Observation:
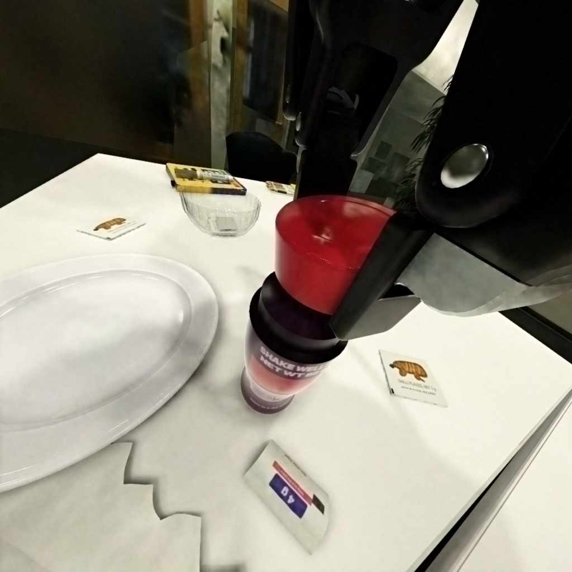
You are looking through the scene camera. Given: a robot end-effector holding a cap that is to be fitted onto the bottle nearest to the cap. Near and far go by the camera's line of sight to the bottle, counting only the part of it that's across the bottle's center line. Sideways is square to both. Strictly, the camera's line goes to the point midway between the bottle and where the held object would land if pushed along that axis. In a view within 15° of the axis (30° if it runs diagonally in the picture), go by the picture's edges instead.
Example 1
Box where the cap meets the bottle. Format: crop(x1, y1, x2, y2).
crop(230, 160, 440, 370)
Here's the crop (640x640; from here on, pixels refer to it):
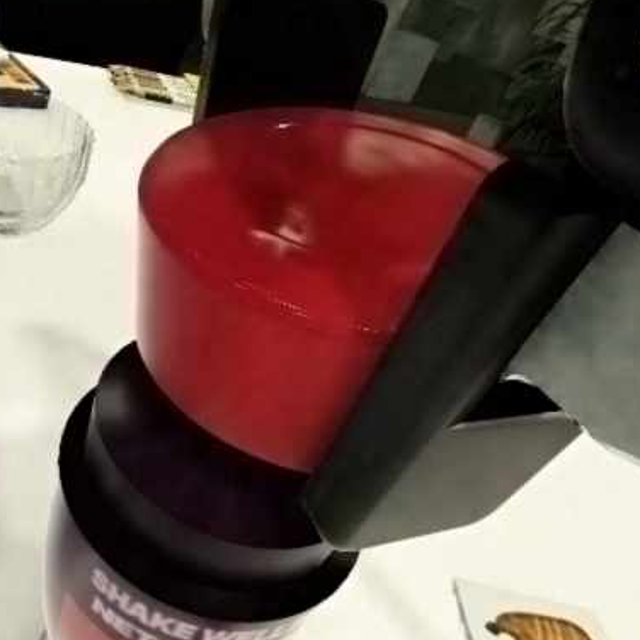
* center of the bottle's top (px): (239, 417)
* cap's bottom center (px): (315, 327)
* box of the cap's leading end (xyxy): [134, 230, 506, 481]
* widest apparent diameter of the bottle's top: 296 px
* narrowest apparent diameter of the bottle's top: 200 px
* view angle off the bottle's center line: 48.1 deg
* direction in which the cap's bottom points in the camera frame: [-0.06, 0.68, 0.73]
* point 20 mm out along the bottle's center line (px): (291, 305)
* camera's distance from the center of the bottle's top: 7.7 cm
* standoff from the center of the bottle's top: 14.1 mm
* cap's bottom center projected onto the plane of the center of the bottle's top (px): (277, 398)
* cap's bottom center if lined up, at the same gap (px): (274, 342)
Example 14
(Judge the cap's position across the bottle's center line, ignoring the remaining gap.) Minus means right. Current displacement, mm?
-3.9 mm
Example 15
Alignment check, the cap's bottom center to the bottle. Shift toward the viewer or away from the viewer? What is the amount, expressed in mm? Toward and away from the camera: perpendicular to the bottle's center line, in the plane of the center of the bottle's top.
toward, 7.8 mm
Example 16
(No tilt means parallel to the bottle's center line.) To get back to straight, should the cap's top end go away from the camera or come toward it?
Away
